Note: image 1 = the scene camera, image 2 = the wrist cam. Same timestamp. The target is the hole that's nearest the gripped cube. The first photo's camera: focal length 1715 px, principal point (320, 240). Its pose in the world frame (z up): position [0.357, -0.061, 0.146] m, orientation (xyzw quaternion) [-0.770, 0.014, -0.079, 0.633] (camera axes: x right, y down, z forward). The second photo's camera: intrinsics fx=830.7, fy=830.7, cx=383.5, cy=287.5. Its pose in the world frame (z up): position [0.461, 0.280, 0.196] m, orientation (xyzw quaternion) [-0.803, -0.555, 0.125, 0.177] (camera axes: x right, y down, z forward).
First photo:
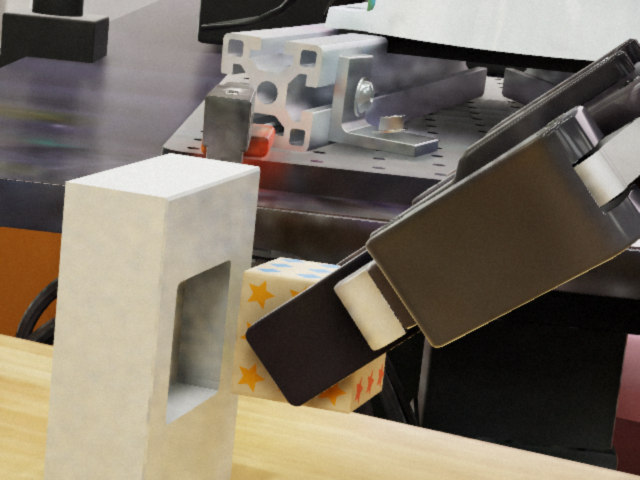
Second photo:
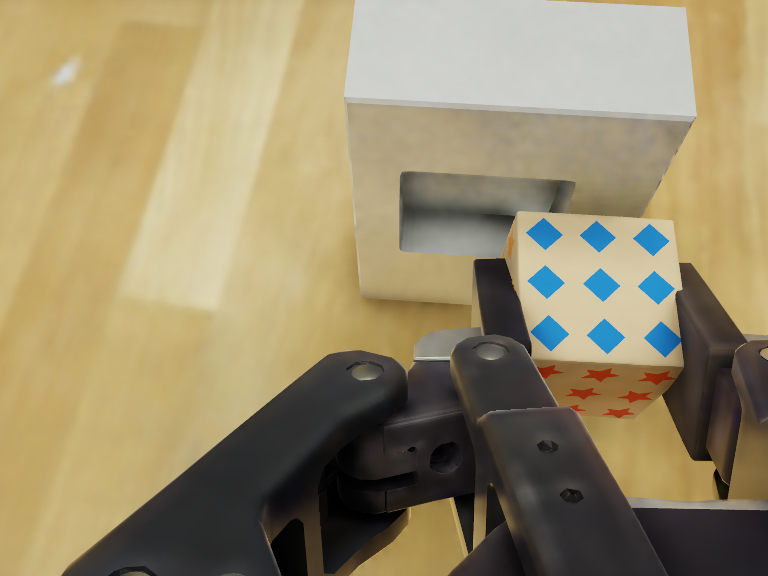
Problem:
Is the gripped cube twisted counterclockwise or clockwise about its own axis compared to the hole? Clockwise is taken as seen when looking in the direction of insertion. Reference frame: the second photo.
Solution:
clockwise
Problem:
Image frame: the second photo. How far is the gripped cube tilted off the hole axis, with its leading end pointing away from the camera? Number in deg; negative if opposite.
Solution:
1
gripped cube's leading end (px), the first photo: (253, 323)
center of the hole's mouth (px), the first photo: (199, 340)
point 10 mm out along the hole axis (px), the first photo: (239, 347)
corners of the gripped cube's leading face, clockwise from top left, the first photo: (238, 269), (279, 256), (267, 372), (226, 394)
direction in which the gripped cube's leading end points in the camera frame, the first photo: [-0.95, -0.14, 0.28]
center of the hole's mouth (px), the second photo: (480, 219)
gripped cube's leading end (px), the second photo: (576, 249)
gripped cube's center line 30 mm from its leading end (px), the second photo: (581, 389)
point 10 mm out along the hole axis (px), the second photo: (478, 262)
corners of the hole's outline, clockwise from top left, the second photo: (399, 170), (578, 180), (548, 261), (398, 251)
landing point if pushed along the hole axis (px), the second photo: (575, 222)
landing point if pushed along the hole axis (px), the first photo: (229, 318)
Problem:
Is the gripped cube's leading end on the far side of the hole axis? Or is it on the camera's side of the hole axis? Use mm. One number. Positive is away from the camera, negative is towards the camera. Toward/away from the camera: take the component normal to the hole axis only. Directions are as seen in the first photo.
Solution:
19
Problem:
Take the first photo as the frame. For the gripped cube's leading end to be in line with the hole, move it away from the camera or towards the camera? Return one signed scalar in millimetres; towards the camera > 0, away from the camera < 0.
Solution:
19
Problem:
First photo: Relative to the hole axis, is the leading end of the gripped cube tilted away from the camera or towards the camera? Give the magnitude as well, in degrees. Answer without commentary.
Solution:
0 degrees
